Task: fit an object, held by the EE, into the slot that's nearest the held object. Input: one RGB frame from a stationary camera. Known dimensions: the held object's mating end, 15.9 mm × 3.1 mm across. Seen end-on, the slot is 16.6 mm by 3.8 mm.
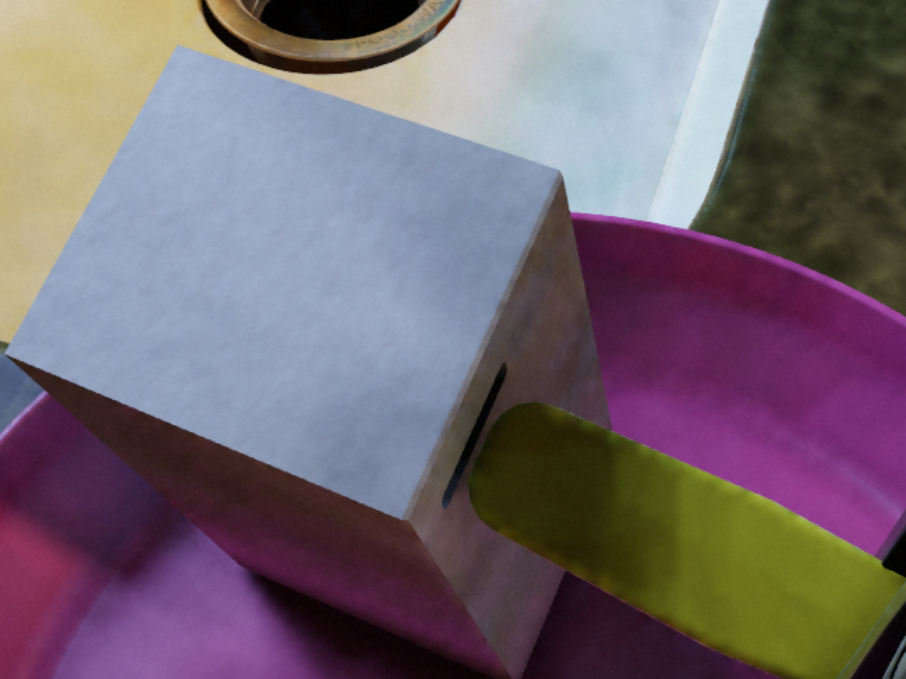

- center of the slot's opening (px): (475, 435)
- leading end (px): (481, 446)
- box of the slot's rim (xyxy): [440, 358, 508, 512]
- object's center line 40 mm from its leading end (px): (842, 626)
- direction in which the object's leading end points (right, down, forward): [-0.88, -0.40, 0.26]
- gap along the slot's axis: 0.8 mm
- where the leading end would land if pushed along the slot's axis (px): (475, 444)
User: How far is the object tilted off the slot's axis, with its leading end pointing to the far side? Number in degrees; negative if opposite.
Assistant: -4.7
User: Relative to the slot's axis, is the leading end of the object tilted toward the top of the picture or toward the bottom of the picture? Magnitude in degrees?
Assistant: up, 4.9 deg
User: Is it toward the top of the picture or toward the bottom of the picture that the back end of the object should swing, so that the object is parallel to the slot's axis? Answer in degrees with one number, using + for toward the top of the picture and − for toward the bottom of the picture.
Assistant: 4.9
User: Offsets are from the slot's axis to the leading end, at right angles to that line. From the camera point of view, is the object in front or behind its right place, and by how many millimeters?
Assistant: Behind, 1.5 mm
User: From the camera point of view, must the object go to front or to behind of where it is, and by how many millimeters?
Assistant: To front, 1.5 mm
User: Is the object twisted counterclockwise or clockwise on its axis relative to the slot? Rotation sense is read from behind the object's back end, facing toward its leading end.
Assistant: counterclockwise
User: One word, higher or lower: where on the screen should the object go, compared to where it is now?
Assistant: higher
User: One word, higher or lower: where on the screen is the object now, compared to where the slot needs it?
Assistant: lower
